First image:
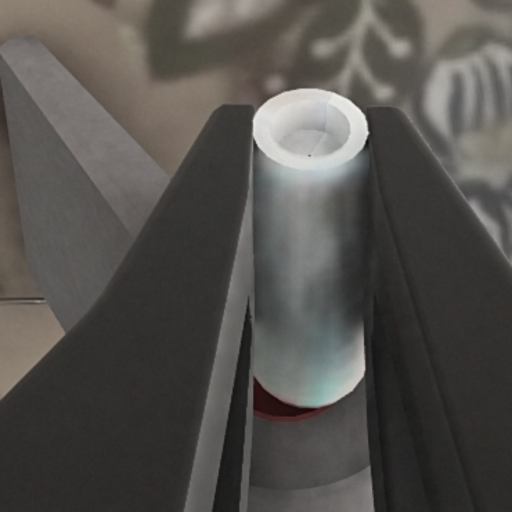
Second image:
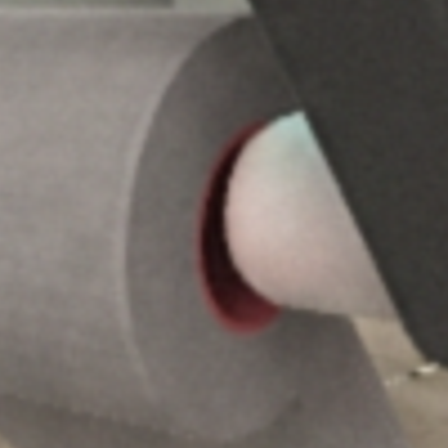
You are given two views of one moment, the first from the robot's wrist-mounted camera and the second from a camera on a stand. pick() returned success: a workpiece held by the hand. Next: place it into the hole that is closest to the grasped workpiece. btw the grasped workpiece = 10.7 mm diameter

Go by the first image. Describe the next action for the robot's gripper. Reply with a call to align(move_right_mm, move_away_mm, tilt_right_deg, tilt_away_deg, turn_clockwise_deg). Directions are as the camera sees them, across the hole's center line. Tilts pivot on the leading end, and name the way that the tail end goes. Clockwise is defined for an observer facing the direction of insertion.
align(-2.1, 2.0, 0, 1, 0)
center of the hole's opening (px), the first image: (283, 360)
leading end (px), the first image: (307, 362)
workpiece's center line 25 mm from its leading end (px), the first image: (309, 158)
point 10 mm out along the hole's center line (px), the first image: (283, 284)
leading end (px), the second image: (271, 207)
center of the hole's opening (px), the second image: (257, 228)
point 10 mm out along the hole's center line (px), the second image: (409, 248)
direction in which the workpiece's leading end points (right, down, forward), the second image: [-0.81, -0.18, 0.55]
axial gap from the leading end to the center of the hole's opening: 2 mm
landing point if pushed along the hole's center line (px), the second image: (236, 203)
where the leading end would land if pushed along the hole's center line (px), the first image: (307, 380)
